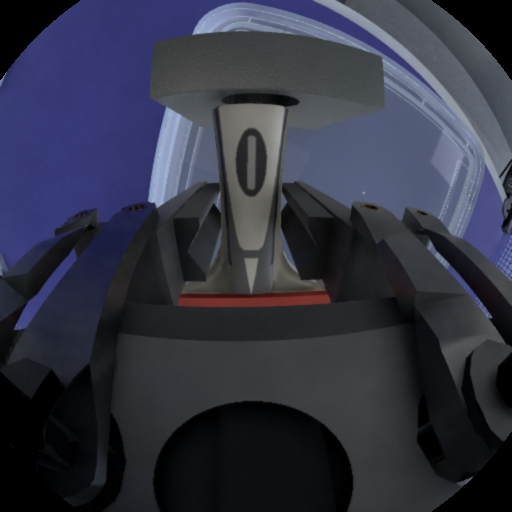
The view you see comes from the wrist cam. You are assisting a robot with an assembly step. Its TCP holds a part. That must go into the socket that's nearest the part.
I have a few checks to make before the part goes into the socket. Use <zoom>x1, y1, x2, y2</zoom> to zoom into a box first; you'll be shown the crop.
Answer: <zoom>80, 70, 360, 350</zoom>
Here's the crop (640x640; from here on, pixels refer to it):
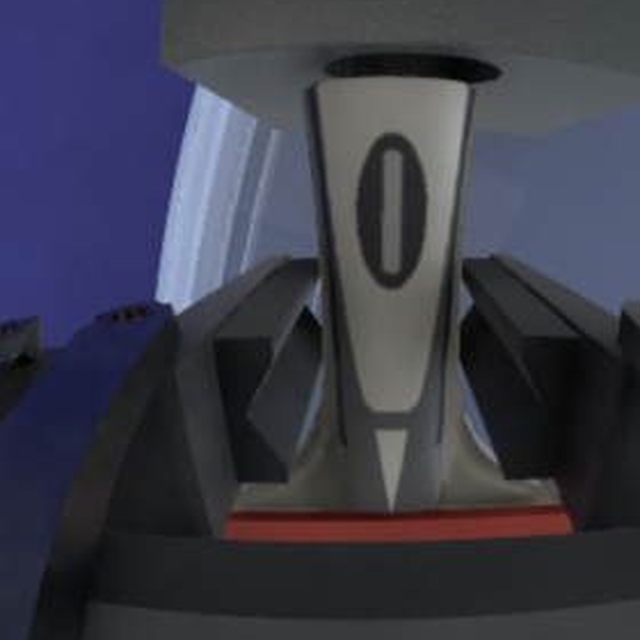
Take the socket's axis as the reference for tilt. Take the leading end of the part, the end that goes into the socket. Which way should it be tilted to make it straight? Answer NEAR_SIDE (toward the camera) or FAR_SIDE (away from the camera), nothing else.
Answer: FAR_SIDE
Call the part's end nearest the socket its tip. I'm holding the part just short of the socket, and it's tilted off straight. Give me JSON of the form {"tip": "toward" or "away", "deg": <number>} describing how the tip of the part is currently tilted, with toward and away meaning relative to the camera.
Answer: {"tip": "toward", "deg": 3}
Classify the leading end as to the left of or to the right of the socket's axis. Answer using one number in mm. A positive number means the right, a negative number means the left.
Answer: -4.2
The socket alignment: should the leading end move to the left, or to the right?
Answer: Right
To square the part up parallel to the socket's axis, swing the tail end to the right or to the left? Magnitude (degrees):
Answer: 0 degrees
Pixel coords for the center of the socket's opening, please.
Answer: (412, 70)
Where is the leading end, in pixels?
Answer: (391, 86)
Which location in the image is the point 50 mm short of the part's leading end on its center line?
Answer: (390, 320)
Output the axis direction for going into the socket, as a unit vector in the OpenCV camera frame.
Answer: [0.01, -0.90, -0.44]
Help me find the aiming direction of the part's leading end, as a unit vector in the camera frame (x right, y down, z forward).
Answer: [0.01, -0.87, -0.50]
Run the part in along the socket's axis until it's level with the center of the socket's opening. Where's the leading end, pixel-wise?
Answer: (391, 66)
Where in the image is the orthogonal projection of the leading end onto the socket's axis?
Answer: (412, 89)
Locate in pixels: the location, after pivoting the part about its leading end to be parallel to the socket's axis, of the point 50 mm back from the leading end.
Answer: (389, 324)
